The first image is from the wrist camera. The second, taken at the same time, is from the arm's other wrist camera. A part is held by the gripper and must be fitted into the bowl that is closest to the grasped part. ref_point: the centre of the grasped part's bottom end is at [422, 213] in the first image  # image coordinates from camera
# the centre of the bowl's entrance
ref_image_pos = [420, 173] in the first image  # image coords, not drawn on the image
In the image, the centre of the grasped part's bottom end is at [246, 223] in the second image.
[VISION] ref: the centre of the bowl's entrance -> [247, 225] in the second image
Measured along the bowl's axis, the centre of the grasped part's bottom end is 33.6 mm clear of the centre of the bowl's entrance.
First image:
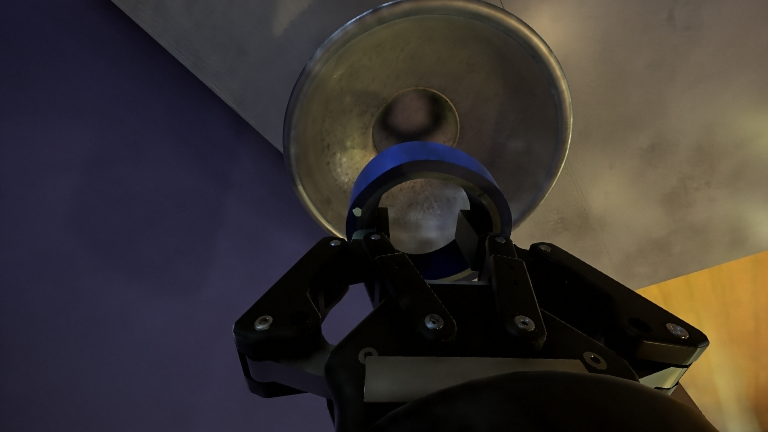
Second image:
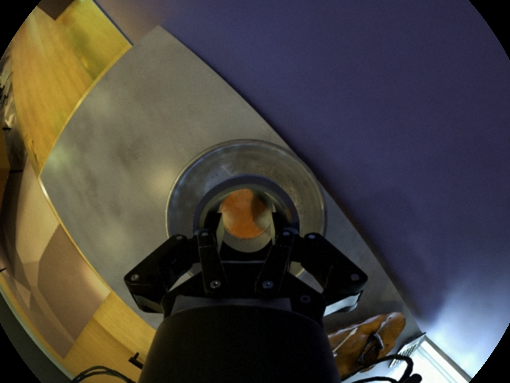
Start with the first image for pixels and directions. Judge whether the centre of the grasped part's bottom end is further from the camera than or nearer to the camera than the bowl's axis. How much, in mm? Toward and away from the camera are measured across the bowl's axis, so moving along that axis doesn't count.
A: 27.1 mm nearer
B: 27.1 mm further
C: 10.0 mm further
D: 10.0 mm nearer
C

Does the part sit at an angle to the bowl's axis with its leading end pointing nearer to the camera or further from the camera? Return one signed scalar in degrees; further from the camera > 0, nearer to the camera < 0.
5.2

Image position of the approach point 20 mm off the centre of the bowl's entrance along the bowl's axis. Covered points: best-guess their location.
[422, 188]

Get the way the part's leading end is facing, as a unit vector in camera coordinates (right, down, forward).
[0.06, -0.56, 0.83]

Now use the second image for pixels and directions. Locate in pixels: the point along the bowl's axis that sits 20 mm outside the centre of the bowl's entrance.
[247, 230]

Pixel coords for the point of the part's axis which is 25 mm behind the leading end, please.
[248, 233]

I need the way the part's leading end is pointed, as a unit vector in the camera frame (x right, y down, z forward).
[-0.08, -0.16, 0.98]

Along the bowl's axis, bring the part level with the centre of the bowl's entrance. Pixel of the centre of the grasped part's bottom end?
[246, 217]

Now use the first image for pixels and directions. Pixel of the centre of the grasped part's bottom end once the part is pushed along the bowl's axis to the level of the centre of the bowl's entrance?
[418, 185]

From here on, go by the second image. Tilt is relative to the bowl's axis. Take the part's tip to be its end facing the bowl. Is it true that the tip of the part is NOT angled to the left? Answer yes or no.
no

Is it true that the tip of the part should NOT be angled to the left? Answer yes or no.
yes
